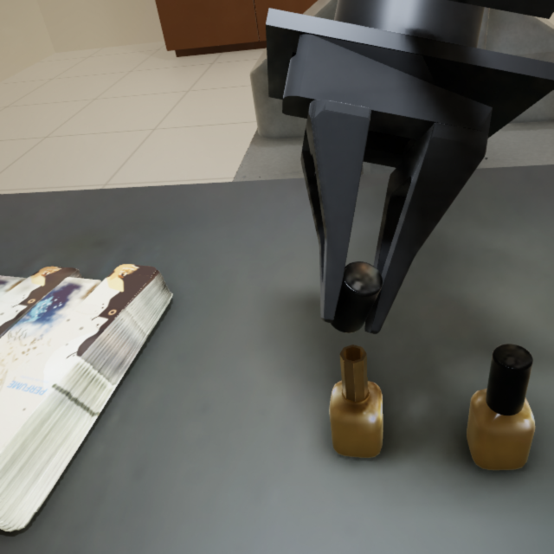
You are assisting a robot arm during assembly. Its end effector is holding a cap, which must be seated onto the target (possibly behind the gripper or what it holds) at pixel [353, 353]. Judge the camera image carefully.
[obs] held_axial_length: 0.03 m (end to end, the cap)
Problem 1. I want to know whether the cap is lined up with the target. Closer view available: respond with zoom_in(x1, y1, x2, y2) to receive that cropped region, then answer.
zoom_in(280, 220, 460, 400)
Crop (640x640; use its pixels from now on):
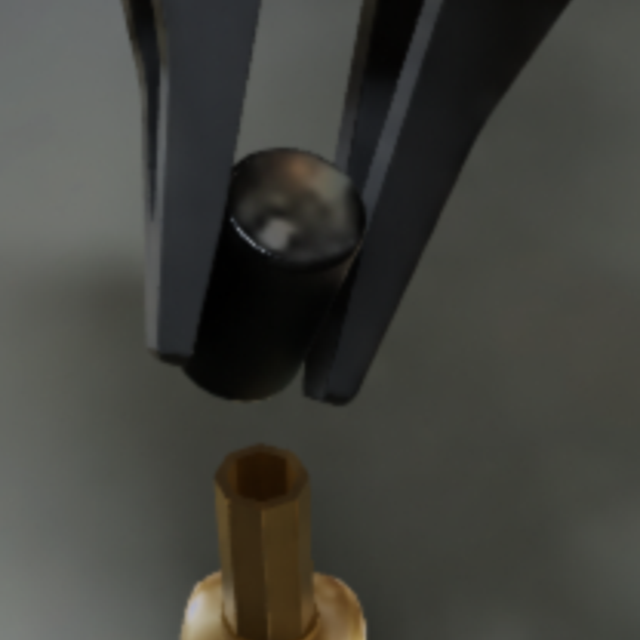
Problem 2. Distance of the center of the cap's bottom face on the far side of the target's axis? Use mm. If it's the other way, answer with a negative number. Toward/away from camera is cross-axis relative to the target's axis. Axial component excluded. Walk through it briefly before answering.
Leading end at (235, 345), target at (261, 476)
Gap along the axis ≈ 25.3 mm
Pushed straight on, it lands at (245, 499)
Its miss has a component of 22.4 px toward the camera
Scale that way ≈ 5.68 px/mm
Offset = 22.4 / 5.68 = 3.9 mm
So: -3.9
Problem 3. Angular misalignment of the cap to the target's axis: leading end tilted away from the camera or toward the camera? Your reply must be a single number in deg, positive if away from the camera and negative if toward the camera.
19
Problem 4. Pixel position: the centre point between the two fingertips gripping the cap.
(247, 382)
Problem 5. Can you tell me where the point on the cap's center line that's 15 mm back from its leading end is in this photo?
(263, 278)
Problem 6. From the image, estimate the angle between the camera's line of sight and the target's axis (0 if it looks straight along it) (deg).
46
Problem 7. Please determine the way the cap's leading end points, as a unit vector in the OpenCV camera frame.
[-0.10, 0.56, 0.82]
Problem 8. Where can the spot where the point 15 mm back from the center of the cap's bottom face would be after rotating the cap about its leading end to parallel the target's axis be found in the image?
(228, 244)
